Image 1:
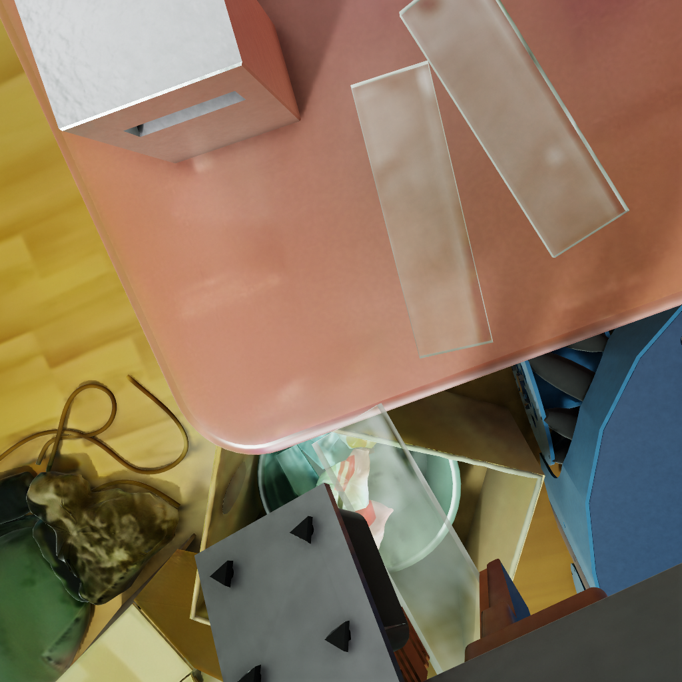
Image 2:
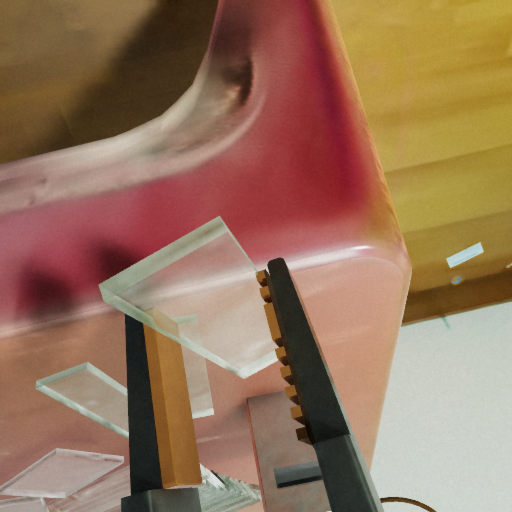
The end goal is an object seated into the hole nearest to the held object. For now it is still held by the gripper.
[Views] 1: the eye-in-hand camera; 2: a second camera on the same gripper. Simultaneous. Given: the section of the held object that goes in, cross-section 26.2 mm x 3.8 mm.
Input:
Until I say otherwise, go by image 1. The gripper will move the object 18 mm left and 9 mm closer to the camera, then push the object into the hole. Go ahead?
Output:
Not yet. Tilt the object's back end 12 degrees left and 19 degrees farther from the camera, pivoting on its leading end. Roll it 13 degrees clockwise, as seen from its back end. Then make that move, and slide it straight in.
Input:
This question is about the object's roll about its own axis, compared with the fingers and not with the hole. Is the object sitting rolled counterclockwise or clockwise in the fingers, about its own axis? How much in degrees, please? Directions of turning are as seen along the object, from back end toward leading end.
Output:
12 degrees counterclockwise
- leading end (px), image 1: [345, 424]
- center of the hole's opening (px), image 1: [185, 115]
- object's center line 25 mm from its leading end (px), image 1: [387, 497]
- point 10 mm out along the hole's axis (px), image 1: [197, 153]
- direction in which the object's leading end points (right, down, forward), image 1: [-0.50, -0.85, 0.16]
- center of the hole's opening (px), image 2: [306, 472]
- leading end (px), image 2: [273, 356]
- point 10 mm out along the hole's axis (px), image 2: [307, 466]
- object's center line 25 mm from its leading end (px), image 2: [255, 341]
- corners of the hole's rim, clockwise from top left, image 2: [273, 469], [334, 457], [339, 476], [277, 488]
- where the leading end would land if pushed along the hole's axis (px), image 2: [271, 450]
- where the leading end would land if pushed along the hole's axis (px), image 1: [252, 108]
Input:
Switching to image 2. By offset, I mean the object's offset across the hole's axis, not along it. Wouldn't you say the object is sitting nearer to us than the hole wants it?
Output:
No
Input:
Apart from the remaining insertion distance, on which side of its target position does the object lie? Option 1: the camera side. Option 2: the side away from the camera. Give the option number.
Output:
2
